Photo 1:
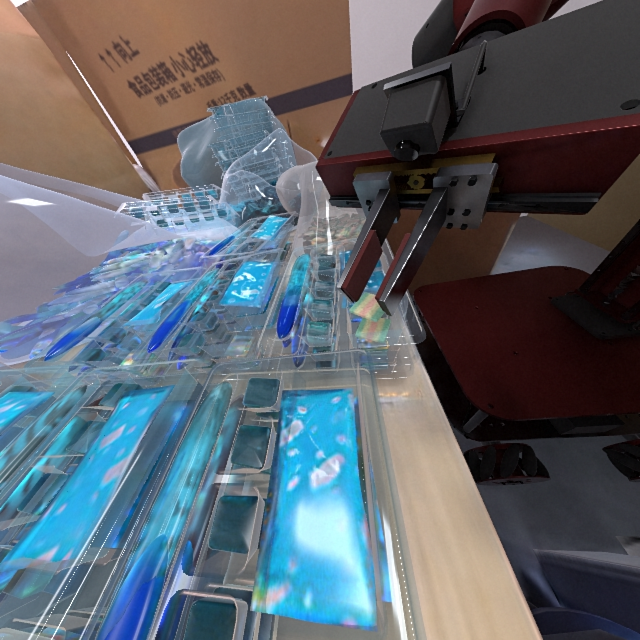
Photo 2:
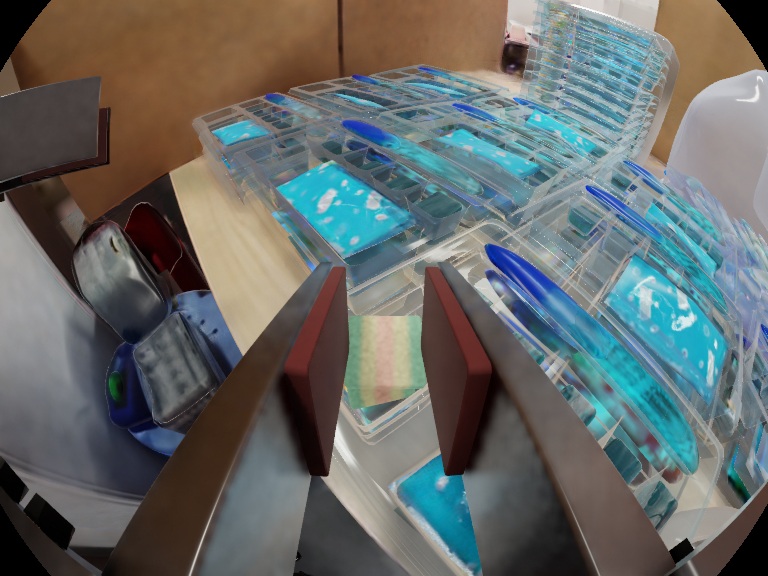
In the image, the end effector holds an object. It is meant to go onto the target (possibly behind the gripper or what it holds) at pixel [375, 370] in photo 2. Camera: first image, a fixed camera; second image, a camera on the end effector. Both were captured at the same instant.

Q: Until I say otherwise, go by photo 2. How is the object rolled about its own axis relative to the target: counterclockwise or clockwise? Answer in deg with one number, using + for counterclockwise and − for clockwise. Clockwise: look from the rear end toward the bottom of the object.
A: -14
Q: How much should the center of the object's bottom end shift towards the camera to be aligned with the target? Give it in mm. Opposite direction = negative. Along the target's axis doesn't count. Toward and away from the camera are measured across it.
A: -1.9
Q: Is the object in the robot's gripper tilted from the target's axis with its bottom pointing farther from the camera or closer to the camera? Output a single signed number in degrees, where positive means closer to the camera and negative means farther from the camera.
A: 0
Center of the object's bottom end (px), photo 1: [370, 307]
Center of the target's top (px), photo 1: [373, 326]
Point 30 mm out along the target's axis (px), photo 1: [372, 294]
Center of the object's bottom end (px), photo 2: [385, 353]
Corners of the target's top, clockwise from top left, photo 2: [338, 347], [398, 335], [416, 393], [350, 408]
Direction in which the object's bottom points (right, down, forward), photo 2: [-0.01, 0.63, 0.77]
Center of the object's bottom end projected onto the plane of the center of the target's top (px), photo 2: [384, 375]
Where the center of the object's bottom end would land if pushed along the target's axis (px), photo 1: [370, 323]
